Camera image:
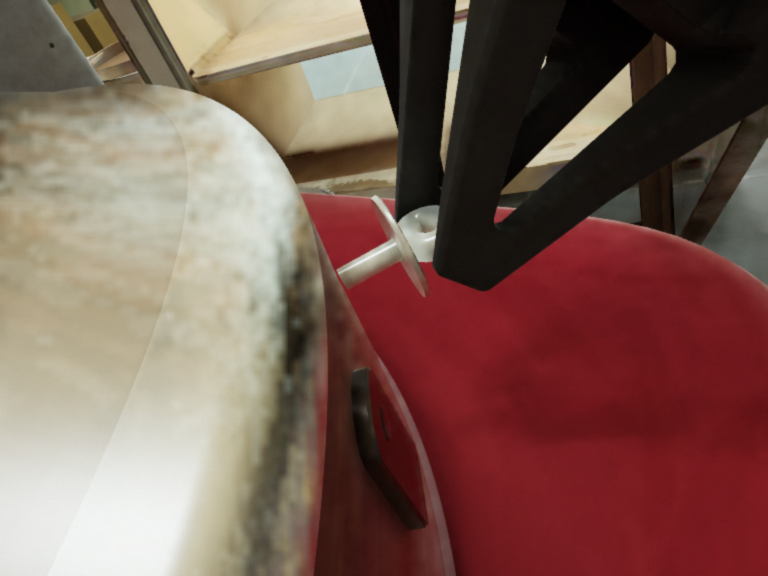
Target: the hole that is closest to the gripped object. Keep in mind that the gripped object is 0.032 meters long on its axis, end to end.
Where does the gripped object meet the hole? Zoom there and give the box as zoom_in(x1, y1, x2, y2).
zoom_in(310, 170, 470, 330)
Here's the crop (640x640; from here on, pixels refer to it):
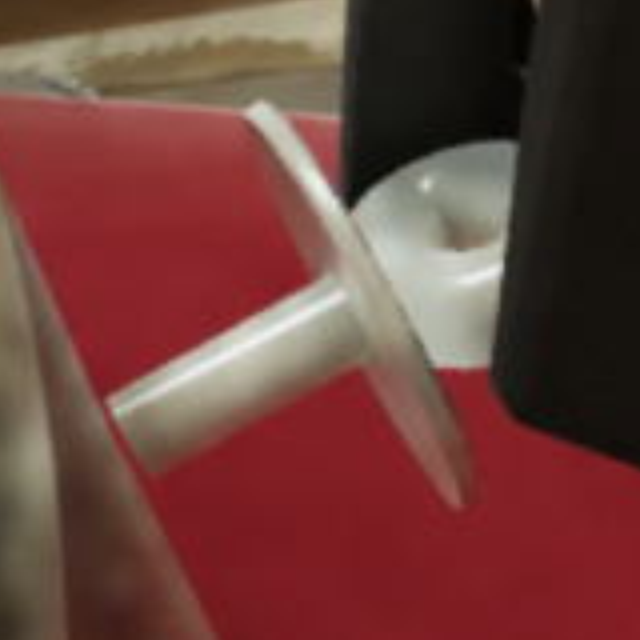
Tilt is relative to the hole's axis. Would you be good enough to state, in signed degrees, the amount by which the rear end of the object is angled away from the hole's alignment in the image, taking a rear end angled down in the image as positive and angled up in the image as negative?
-5°
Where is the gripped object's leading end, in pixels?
(128, 439)
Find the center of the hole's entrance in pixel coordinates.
(137, 499)
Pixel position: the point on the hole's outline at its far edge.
(138, 498)
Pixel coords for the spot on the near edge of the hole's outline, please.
(137, 501)
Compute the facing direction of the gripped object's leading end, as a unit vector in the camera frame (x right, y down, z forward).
[-0.87, 0.48, -0.02]
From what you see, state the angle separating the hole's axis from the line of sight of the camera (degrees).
89°
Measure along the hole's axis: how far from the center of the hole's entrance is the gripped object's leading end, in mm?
1.0 mm
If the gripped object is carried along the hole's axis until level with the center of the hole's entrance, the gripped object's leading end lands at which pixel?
(113, 445)
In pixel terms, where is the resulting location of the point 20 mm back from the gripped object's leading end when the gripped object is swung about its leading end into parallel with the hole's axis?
(431, 301)
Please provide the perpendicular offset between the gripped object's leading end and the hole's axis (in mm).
4.2 mm
